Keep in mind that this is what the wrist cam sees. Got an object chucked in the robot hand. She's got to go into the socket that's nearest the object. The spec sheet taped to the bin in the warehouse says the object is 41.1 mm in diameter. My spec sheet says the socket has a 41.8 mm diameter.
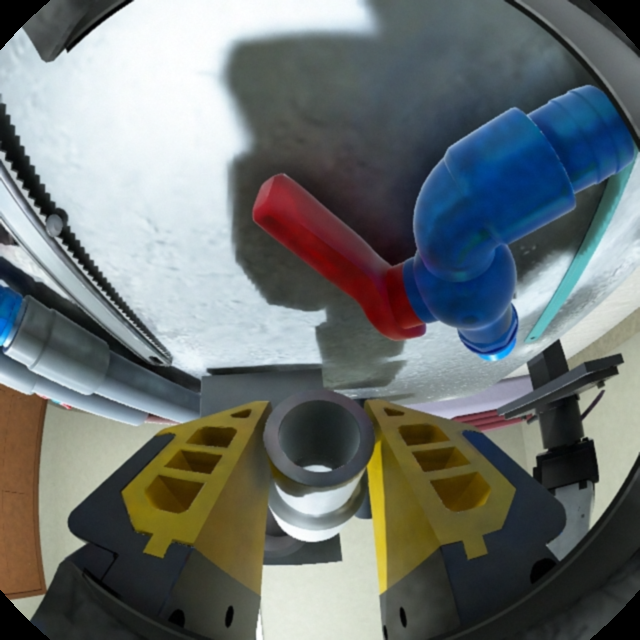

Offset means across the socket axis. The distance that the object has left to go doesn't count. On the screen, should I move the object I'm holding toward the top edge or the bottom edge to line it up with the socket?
bottom

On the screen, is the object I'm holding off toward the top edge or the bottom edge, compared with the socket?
top

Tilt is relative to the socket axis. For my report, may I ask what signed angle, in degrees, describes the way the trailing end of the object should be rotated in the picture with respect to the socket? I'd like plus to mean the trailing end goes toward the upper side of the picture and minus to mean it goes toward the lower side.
-22°

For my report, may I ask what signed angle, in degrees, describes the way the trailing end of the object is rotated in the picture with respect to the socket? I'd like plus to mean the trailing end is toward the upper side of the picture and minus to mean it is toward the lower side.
+22°

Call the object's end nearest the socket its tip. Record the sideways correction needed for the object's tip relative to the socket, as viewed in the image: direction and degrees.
Right, 2°

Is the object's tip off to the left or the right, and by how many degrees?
The left, 2°
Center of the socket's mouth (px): (267, 517)
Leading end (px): (312, 504)
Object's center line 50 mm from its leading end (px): (315, 474)
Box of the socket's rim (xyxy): [231, 482, 305, 550]
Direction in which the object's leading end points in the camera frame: [-0.05, 0.76, 0.64]

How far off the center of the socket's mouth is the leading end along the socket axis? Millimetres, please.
Unclear when looking along the axis: roughly 0 to 16 mm. A side view would settle it.
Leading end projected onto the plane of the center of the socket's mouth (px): (312, 502)
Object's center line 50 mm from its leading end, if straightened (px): (310, 523)
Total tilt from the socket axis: 22°
